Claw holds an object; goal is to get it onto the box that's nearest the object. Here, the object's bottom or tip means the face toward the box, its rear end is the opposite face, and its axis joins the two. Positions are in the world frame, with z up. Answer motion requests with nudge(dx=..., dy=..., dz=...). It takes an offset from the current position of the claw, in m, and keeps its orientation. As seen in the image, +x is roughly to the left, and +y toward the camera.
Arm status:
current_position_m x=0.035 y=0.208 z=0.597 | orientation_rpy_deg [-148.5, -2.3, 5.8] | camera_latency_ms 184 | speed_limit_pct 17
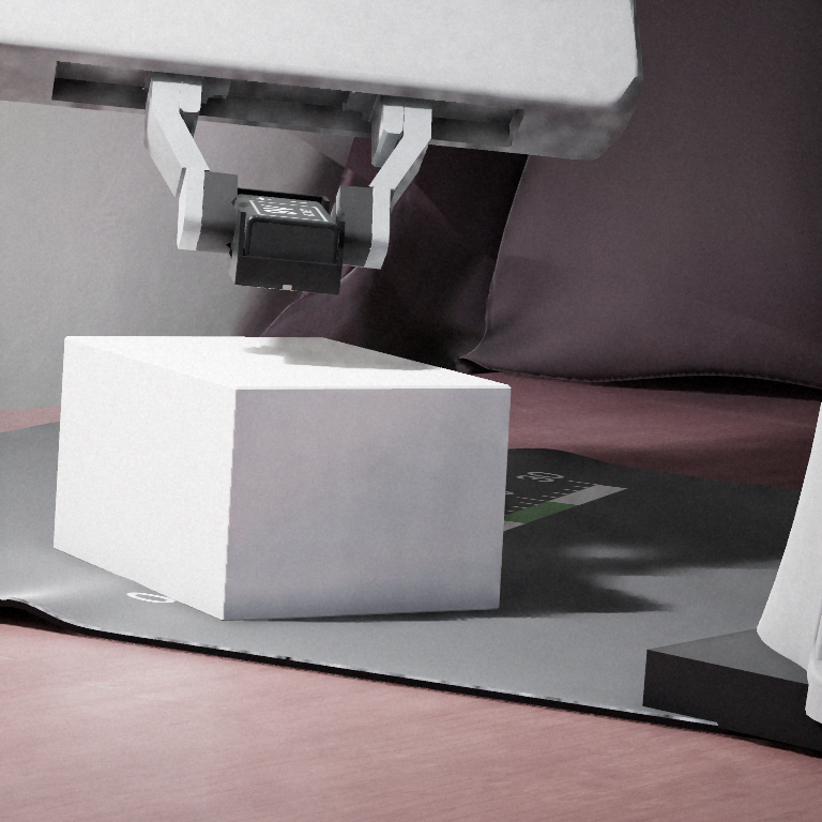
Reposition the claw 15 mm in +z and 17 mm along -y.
nudge(dx=0.000, dy=-0.017, dz=0.015)
